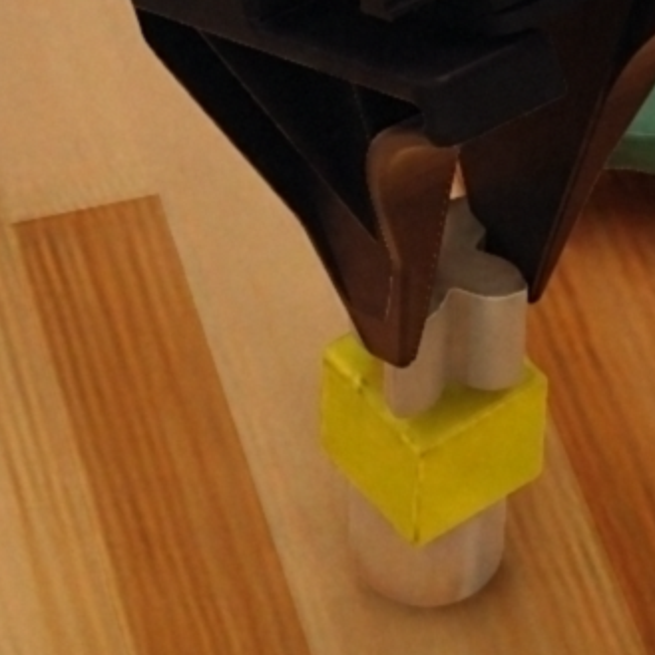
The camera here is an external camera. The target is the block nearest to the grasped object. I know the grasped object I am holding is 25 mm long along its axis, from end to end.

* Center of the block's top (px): (435, 360)
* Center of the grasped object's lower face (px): (435, 352)
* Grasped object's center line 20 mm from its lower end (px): (436, 277)
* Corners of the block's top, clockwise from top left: (320, 345), (447, 273), (549, 376), (422, 451)
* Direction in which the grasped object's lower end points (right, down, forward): [-0.01, 0.64, 0.77]
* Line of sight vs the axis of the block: 39 degrees
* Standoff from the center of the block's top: 3 mm
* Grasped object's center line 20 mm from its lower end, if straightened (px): (437, 278)
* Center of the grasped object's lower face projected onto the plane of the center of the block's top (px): (434, 363)
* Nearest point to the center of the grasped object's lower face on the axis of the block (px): (435, 349)

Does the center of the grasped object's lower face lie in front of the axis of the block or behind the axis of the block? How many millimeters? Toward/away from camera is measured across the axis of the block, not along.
In front, 1 mm

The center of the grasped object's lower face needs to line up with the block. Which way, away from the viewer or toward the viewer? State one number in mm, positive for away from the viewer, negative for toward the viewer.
1

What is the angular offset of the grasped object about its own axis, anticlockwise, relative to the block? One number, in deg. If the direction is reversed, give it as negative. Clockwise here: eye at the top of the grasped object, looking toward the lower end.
-16

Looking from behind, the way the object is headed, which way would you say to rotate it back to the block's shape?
Counterclockwise.

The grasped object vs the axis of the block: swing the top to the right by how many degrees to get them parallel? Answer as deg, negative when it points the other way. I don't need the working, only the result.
0

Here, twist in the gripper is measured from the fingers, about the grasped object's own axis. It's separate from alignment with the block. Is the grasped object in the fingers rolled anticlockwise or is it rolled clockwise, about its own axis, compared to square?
Clockwise
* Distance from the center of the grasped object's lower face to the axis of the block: 1 mm
